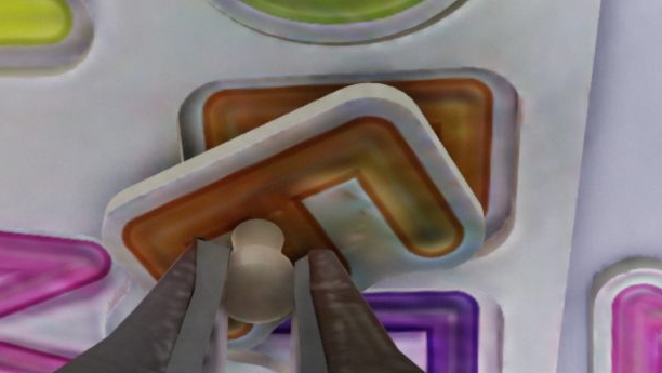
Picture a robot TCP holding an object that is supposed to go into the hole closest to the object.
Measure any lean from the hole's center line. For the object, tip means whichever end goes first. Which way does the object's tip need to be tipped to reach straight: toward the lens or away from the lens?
Away from the lens, by 6°.

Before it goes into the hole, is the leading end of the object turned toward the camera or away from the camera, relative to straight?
toward

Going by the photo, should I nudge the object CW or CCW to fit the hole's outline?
Nudge it 27° CW.

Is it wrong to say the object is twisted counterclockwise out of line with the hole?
No

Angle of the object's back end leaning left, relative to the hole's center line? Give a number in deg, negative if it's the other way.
+1

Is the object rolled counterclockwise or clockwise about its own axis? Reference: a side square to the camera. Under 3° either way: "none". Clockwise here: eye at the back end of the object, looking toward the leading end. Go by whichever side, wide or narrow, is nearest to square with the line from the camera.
Counterclockwise

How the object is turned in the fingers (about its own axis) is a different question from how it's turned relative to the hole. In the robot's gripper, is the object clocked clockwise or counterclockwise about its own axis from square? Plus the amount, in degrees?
34° counterclockwise
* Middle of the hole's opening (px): [348, 174]
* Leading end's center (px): [292, 220]
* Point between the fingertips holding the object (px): [258, 238]
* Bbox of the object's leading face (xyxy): [107, 83, 480, 335]
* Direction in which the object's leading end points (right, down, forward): [0.05, -0.62, 0.79]
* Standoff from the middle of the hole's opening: 11 mm
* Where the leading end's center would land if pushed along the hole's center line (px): [292, 173]
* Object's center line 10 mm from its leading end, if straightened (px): [292, 269]
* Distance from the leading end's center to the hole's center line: 8 mm
